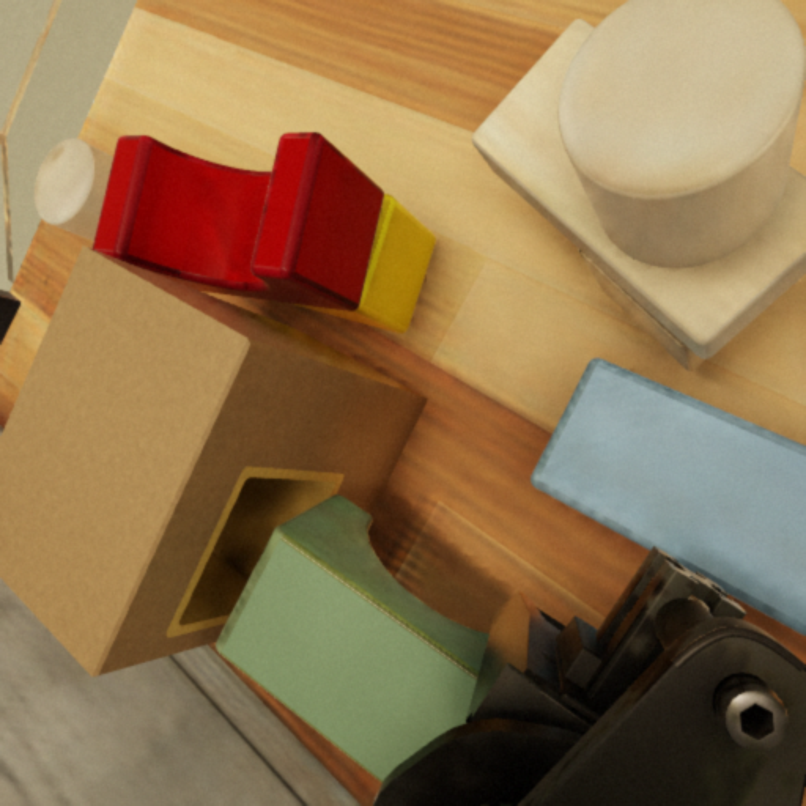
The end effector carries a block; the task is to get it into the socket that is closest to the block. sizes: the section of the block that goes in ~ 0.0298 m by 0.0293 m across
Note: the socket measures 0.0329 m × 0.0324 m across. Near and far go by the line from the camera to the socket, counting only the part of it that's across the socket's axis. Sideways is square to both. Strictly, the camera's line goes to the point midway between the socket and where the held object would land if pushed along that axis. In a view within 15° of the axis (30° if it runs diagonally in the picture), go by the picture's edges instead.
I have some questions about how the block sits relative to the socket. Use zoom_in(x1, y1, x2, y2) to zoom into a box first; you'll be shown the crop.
zoom_in(60, 350, 510, 800)
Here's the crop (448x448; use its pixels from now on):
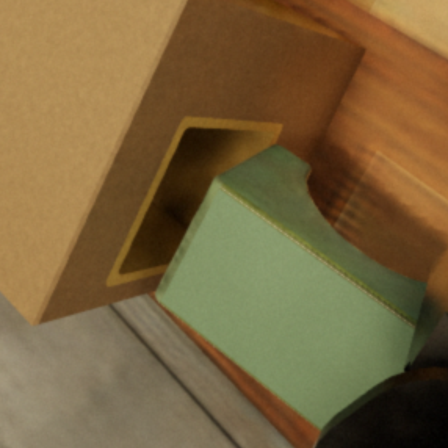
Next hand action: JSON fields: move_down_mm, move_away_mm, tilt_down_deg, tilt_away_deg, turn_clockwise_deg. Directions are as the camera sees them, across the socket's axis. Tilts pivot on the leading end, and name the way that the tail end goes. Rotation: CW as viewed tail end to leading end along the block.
{"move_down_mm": -0.9, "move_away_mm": -0.2, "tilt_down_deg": 1, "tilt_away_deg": -14, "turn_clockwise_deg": 8}
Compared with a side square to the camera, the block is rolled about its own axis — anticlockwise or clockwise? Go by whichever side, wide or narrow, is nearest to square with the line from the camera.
anticlockwise
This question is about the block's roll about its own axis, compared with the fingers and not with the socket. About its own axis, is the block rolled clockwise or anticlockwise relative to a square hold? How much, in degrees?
anticlockwise, 8 degrees
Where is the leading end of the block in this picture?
[217, 213]
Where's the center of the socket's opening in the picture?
[203, 196]
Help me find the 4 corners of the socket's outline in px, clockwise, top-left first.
[186, 127], [276, 130], [217, 252], [116, 276]
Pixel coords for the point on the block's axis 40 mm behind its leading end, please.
[375, 329]
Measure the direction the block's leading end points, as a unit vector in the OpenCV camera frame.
[-0.82, -0.52, 0.23]
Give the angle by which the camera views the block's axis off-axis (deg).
76 degrees
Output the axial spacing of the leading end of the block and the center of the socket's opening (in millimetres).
5.0 mm
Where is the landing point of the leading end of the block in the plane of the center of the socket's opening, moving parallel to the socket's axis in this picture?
[201, 200]
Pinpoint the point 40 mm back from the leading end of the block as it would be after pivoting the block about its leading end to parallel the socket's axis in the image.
[369, 330]
